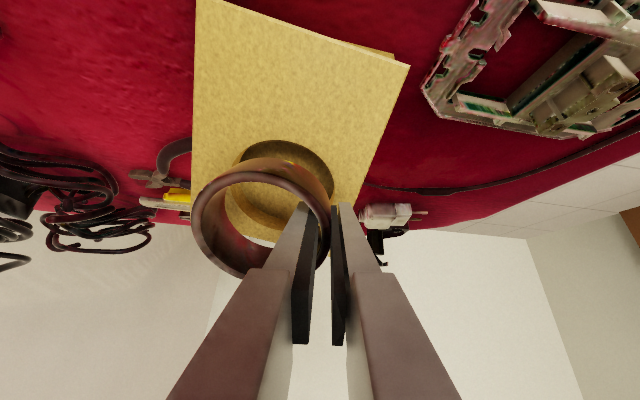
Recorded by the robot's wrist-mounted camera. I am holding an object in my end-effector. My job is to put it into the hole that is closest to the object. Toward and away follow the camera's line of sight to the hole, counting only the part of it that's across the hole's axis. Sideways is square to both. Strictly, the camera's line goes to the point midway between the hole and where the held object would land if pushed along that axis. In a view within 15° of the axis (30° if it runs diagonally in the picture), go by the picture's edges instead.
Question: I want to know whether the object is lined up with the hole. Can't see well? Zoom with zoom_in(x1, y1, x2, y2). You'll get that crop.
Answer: zoom_in(170, 100, 390, 320)
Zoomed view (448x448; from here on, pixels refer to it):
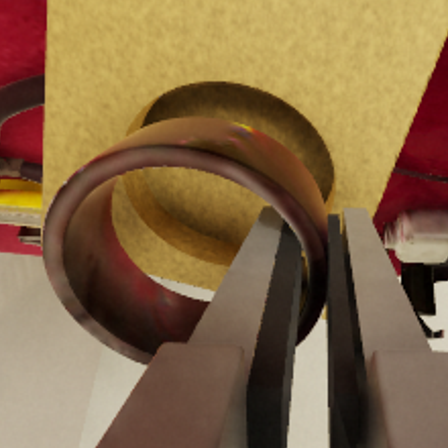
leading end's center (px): (210, 225)
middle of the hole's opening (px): (228, 182)
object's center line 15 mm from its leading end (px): (189, 266)
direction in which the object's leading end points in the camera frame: [0.03, -0.40, 0.92]
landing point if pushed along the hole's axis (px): (225, 193)
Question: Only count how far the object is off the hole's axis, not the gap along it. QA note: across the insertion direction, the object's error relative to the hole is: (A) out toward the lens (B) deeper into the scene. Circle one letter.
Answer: B
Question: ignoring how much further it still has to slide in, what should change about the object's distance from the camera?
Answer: make it closer
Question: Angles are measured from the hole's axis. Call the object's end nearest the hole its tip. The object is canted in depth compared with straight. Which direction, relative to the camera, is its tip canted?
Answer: Away from the camera
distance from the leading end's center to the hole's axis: 3 mm
